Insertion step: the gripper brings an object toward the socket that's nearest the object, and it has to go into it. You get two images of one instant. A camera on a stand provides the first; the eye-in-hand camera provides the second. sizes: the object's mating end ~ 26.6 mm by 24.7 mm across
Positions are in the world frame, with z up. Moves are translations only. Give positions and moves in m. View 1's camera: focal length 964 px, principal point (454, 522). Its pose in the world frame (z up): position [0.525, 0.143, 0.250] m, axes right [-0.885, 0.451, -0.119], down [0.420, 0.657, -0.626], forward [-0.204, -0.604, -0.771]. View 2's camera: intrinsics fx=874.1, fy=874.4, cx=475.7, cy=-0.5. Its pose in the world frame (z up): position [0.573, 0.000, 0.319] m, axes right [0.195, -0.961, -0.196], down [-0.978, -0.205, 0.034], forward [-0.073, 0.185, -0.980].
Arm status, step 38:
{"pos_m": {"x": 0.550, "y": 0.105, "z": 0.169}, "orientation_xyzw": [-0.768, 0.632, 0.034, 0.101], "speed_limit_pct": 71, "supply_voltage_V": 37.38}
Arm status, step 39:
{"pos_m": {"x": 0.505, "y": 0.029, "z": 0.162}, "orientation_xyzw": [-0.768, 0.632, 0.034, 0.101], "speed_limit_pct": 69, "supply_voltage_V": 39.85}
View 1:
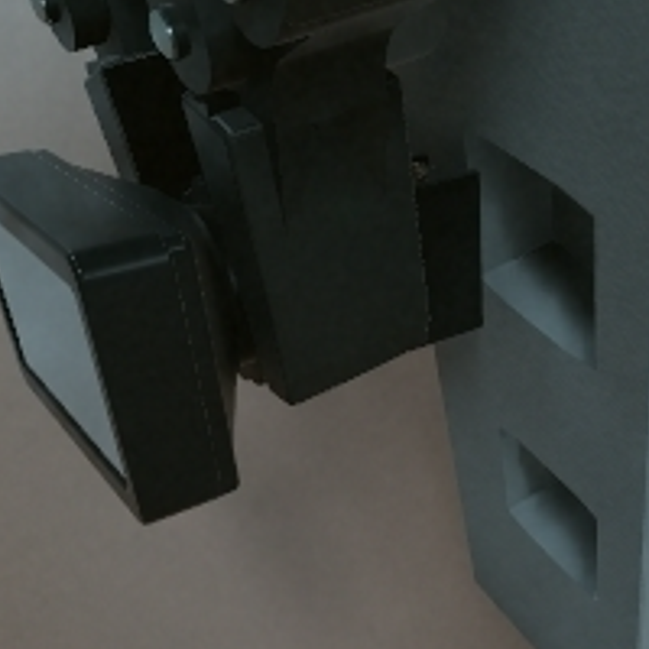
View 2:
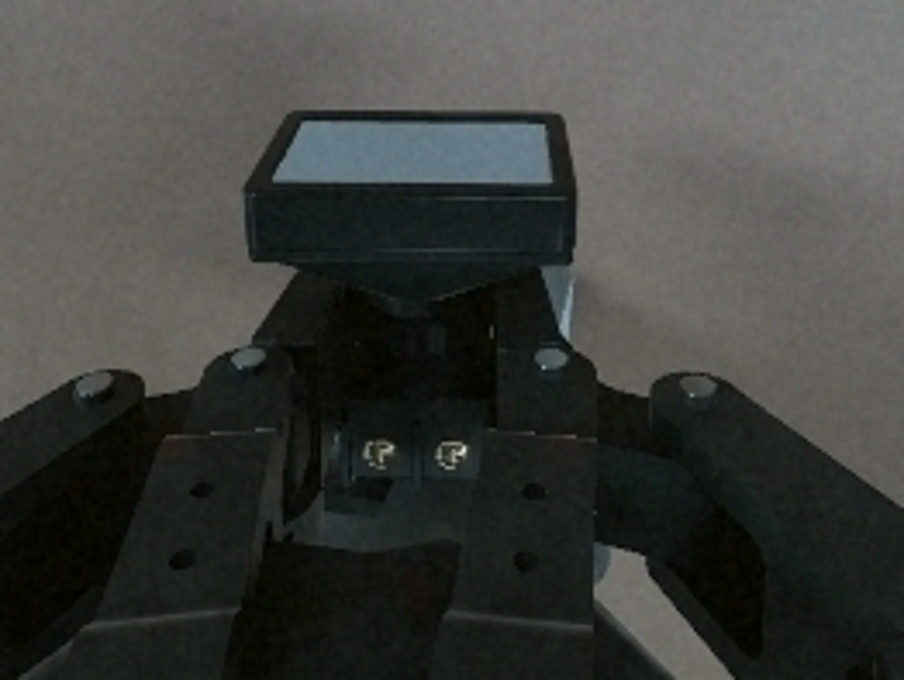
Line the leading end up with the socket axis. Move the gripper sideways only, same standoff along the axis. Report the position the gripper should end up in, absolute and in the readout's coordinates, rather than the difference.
{"x": 0.503, "y": 0.047, "z": 0.165}

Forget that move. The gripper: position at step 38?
{"x": 0.550, "y": 0.105, "z": 0.169}

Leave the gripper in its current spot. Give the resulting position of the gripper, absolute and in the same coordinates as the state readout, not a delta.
{"x": 0.505, "y": 0.029, "z": 0.162}
